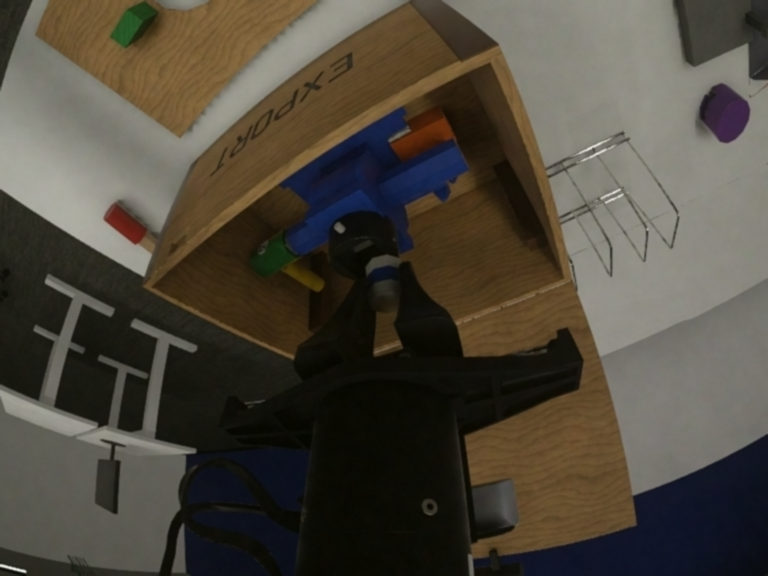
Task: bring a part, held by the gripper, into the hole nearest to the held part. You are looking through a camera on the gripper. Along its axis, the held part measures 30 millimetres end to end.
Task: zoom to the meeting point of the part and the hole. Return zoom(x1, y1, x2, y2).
zoom(320, 190, 470, 340)
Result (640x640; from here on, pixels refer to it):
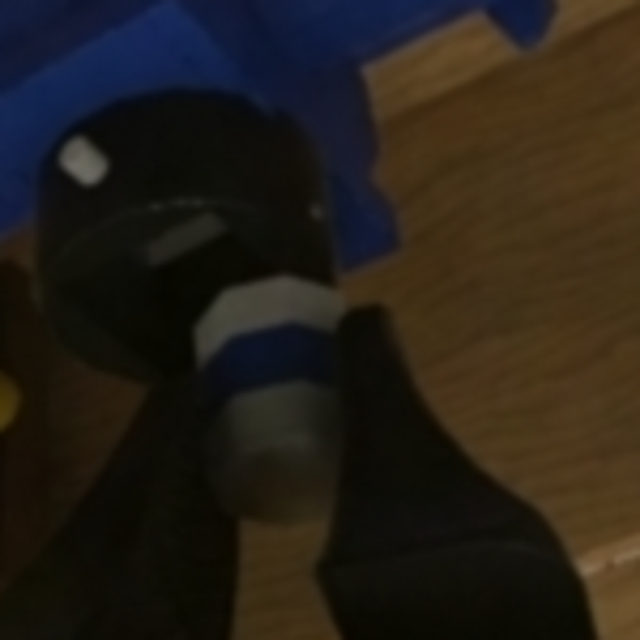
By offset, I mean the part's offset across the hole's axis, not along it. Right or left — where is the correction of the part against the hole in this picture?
Left
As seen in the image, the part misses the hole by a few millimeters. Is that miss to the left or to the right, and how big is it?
To the right, 12.6 mm
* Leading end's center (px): [274, 317]
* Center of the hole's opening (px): [188, 302]
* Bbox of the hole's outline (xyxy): [51, 209, 320, 382]
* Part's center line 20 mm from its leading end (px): [288, 430]
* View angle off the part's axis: 52°
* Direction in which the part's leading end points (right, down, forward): [-0.09, -0.82, 0.56]
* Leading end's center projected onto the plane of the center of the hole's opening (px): [271, 287]
